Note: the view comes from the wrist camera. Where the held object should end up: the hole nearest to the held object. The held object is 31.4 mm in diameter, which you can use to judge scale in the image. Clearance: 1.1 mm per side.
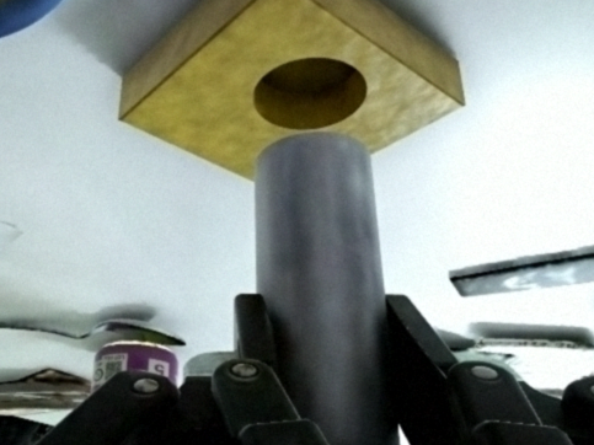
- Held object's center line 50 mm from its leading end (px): (321, 339)
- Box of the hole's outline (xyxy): [252, 57, 366, 129]
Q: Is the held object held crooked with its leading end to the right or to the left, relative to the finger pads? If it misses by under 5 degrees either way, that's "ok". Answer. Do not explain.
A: ok
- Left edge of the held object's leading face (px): (254, 170)
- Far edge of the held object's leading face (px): (312, 193)
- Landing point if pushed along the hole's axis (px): (308, 83)
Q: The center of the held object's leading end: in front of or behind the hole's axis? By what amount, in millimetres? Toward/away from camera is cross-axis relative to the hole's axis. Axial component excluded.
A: In front, 6.2 mm
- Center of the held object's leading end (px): (311, 165)
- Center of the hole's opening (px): (308, 96)
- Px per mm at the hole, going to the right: 3.4
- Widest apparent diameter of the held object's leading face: 117 px
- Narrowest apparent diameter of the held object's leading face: 61 px
